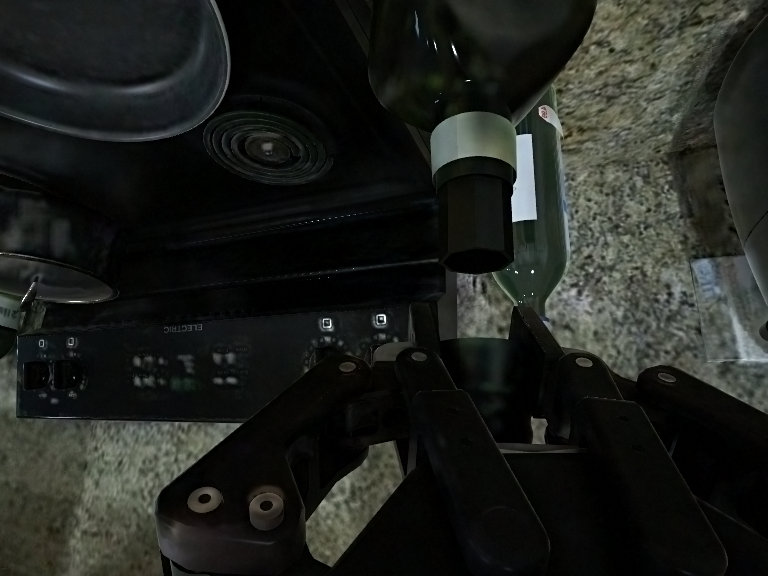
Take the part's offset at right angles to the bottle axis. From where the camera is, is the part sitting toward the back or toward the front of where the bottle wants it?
front
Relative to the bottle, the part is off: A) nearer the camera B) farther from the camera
A
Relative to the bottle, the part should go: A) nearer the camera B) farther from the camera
B
